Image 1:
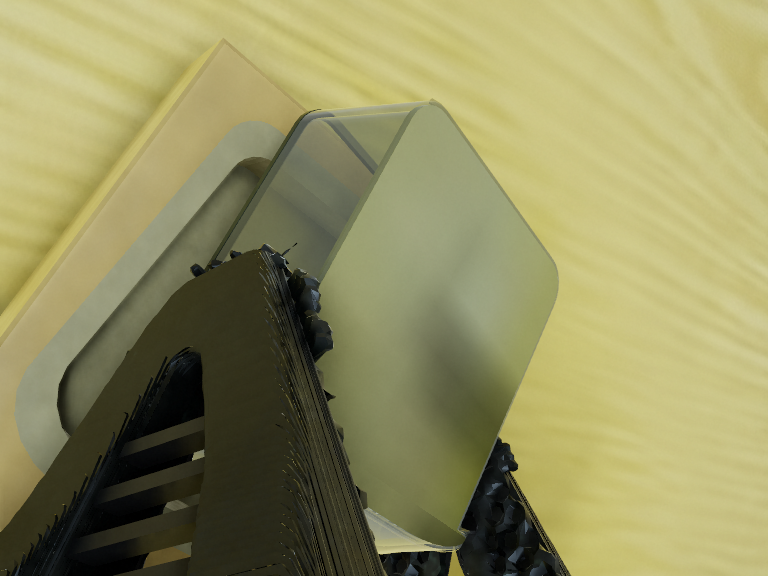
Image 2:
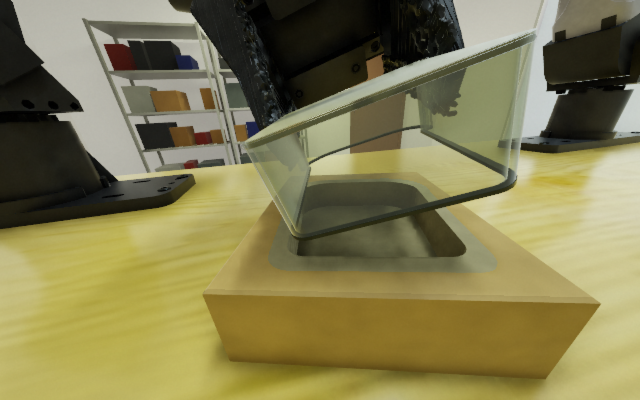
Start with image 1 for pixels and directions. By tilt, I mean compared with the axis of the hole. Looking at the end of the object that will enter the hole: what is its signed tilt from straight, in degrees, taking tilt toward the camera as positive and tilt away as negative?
18°
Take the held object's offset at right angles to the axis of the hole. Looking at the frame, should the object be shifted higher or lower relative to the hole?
Lower
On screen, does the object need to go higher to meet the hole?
No
